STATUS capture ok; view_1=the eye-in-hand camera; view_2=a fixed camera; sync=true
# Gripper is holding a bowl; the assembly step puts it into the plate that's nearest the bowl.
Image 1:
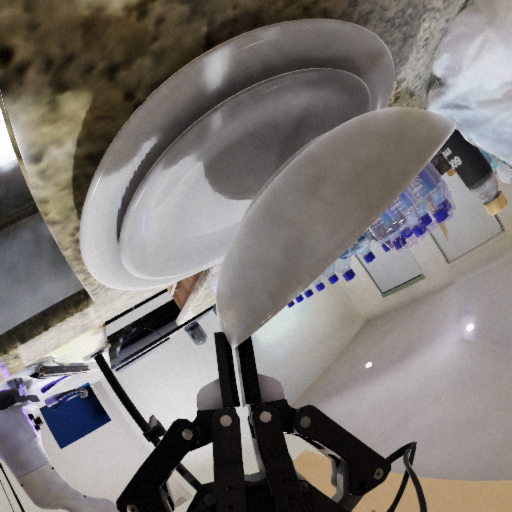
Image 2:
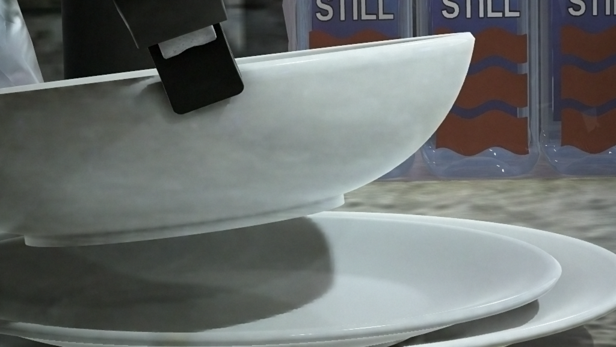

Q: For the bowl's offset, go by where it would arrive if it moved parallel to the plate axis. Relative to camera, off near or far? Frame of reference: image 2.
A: Far

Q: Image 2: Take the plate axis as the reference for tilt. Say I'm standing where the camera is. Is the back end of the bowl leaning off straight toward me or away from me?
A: Away

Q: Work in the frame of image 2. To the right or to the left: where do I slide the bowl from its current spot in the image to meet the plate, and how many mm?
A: To the right, 16.5 mm

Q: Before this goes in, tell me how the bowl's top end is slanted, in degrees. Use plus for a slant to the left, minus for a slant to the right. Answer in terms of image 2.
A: +6°
